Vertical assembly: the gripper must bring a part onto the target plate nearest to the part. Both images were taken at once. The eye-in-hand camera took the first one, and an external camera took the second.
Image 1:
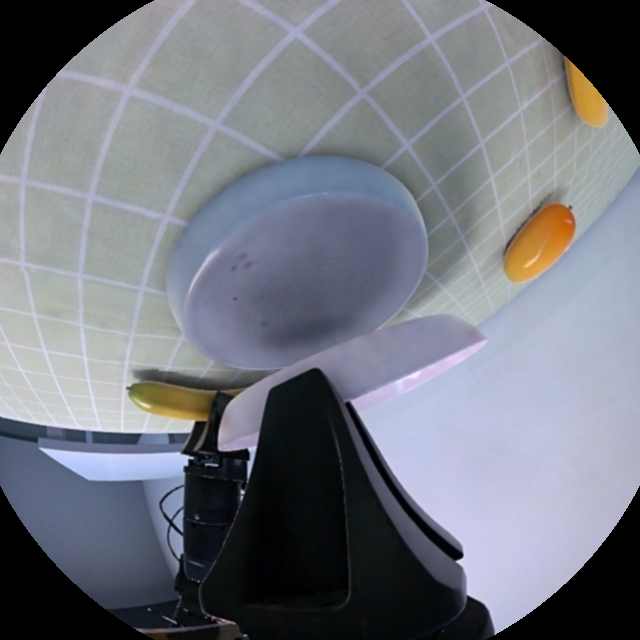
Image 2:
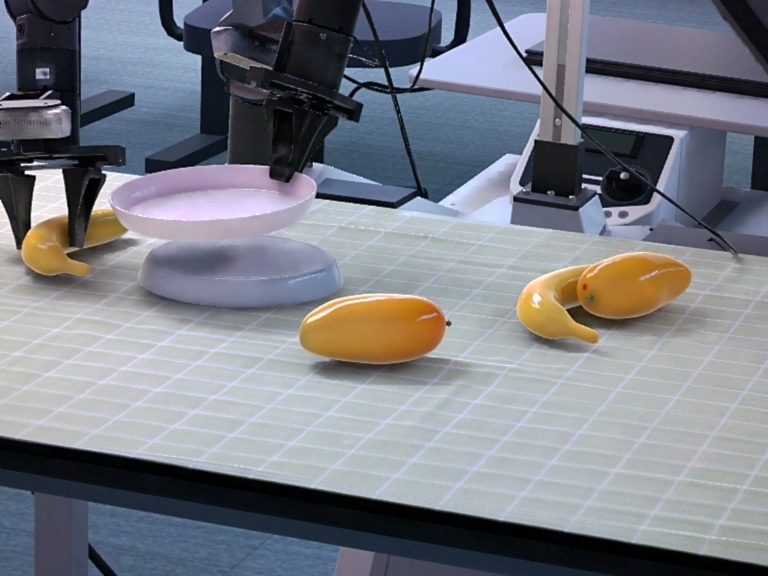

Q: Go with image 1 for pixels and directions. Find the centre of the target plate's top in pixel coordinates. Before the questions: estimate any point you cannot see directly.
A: (317,312)
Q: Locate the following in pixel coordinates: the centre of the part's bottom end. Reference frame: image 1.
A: (346,379)
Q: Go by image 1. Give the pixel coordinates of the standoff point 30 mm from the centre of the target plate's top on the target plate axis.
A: (335,352)
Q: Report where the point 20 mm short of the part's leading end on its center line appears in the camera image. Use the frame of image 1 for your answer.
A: (357,405)
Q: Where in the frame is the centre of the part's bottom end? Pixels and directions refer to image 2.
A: (214,215)
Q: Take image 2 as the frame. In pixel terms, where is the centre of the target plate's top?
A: (241,255)
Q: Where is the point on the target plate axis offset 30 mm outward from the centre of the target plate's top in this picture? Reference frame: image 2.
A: (242,222)
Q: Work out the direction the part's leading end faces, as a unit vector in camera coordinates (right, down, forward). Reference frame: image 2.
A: [0.04, 0.95, 0.30]
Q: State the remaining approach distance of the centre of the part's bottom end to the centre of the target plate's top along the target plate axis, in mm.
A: 40.3 mm
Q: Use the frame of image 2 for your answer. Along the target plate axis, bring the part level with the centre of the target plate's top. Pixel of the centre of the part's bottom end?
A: (213,259)
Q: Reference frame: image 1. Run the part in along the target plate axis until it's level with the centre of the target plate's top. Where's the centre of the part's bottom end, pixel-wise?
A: (326,331)
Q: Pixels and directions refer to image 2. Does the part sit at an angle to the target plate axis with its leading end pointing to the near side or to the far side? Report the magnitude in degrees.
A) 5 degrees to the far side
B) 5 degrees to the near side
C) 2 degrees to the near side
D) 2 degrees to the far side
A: D
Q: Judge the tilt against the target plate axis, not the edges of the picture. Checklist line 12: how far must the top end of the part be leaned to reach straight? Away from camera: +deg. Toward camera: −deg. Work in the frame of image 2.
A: 2°
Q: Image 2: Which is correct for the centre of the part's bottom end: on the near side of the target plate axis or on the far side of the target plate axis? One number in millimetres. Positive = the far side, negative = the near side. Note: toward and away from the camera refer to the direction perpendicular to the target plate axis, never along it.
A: -16.8
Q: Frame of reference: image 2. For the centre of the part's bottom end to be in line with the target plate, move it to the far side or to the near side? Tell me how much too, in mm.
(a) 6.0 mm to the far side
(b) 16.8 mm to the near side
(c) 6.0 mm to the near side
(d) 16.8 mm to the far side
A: d
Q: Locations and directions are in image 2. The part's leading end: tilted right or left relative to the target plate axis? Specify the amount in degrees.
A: Right, 4 degrees
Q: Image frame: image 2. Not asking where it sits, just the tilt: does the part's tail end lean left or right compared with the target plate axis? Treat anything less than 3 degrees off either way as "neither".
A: Left
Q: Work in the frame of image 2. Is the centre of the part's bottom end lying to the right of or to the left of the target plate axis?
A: Left
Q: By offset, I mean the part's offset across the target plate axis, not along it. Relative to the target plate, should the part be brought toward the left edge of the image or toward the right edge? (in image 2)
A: It should be brought toward the right edge.
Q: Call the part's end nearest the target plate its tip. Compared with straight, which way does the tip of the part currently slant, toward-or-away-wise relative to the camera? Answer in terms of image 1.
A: Toward the camera
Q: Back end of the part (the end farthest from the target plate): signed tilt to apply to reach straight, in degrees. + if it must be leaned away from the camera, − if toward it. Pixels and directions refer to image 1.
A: -4°
